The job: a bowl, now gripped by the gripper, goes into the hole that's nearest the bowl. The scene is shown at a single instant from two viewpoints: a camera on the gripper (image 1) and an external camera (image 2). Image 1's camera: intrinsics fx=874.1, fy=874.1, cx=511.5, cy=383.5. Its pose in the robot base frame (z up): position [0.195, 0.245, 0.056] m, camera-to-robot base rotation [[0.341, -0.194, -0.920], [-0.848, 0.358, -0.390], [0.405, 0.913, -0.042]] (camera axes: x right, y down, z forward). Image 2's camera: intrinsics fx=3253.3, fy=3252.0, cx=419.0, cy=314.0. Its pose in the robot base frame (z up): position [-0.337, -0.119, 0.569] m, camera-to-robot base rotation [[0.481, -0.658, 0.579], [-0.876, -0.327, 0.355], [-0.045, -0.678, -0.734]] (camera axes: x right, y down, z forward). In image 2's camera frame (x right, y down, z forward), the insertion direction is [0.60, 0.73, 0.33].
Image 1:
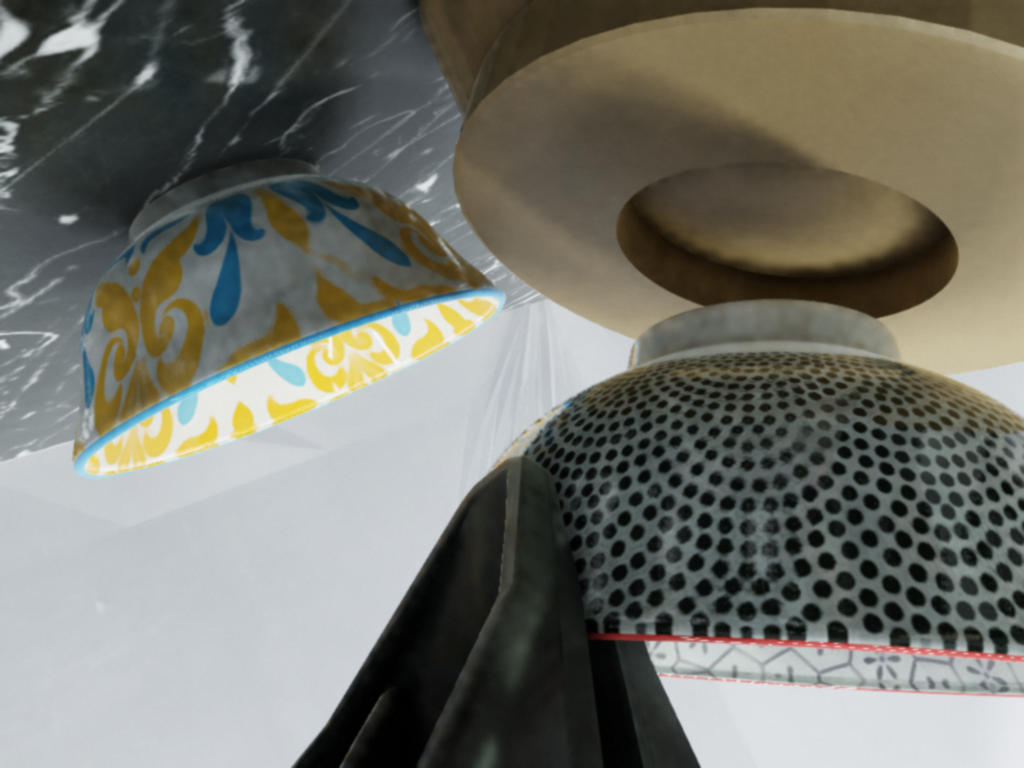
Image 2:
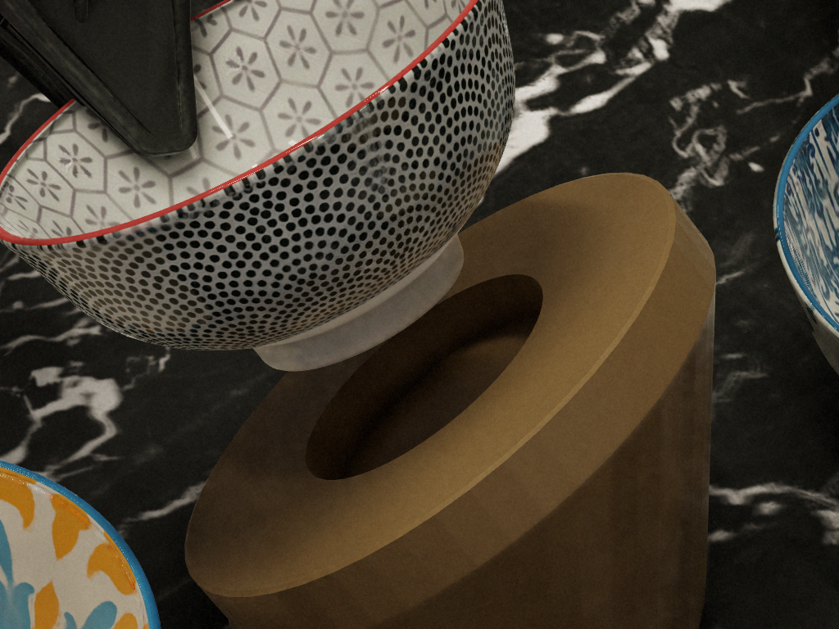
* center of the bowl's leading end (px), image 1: (758, 352)
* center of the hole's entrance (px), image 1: (776, 255)
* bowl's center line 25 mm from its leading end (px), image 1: (762, 480)
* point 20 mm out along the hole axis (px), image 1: (760, 349)
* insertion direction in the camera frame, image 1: [0.24, -0.93, 0.28]
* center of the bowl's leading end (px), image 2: (363, 306)
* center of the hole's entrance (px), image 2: (422, 375)
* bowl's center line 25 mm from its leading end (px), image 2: (309, 209)
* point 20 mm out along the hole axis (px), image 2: (366, 307)
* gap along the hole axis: 20.6 mm
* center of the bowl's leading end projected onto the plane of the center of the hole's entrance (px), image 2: (422, 376)
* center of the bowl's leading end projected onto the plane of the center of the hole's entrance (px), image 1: (775, 256)
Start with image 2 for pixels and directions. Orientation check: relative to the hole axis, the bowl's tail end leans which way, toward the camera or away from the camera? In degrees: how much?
3 degrees toward
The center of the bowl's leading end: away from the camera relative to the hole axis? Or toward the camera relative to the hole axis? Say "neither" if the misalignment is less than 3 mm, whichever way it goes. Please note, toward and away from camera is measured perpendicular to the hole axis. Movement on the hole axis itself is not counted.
neither
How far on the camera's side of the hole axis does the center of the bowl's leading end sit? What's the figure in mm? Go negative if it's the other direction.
0.2
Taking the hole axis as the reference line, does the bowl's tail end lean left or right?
right
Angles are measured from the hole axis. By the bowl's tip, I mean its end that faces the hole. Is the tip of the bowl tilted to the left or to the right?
The tip is tilted to the left.
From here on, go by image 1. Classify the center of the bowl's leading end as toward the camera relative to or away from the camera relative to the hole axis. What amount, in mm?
0.3 mm away
